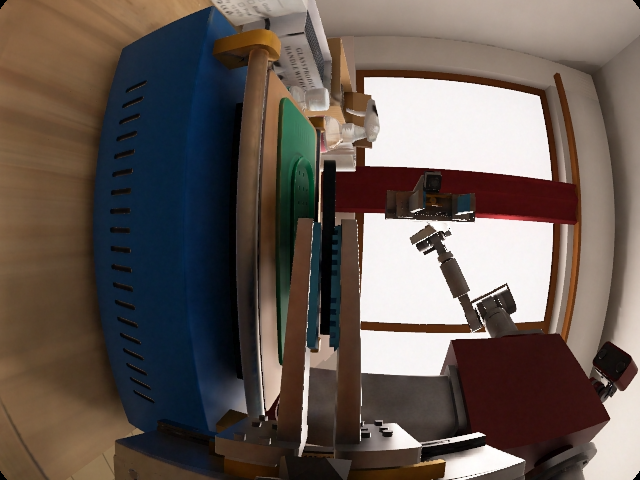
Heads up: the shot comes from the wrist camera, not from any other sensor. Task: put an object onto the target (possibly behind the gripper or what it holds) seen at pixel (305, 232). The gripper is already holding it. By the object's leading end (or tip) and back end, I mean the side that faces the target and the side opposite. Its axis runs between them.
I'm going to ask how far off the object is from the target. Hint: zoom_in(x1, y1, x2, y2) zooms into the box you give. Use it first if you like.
zoom_in(170, 80, 470, 380)
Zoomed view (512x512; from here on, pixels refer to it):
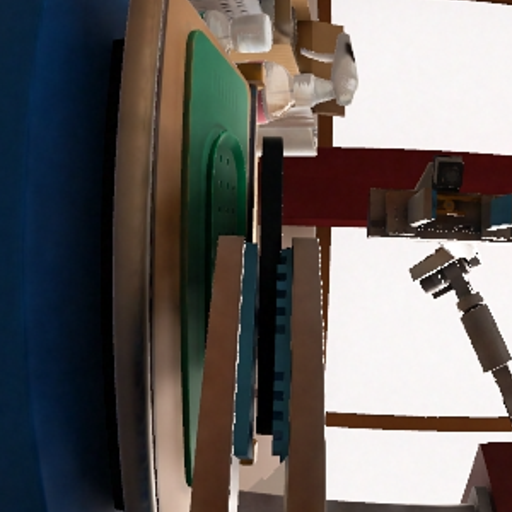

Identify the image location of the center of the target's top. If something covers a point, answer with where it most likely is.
(230, 260)

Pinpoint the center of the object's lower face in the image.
(267, 261)

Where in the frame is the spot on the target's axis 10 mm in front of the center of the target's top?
(254, 261)

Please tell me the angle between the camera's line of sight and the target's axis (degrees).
75°

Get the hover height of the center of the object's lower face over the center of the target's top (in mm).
16 mm

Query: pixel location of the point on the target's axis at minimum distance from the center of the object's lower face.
(269, 262)

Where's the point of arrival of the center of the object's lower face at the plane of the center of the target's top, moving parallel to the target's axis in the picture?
(228, 260)

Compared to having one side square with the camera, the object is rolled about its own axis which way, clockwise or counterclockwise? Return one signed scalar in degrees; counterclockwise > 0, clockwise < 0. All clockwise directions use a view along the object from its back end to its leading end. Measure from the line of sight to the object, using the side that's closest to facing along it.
6

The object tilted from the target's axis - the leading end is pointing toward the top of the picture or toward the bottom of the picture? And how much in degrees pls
Down, 1°

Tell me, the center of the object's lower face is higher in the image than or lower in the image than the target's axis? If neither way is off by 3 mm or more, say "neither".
neither

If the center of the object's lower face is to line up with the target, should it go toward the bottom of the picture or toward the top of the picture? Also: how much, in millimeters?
0 mm

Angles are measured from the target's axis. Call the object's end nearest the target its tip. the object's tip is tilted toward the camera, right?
yes

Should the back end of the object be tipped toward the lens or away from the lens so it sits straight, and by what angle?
Toward the lens, 9°

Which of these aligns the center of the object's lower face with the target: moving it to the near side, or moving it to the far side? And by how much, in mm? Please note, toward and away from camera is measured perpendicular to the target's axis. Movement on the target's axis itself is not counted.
Can't tell exactly from this view: somewhere between 2 mm to the near side and 10 mm to the far side. A closer look or another angle would help.
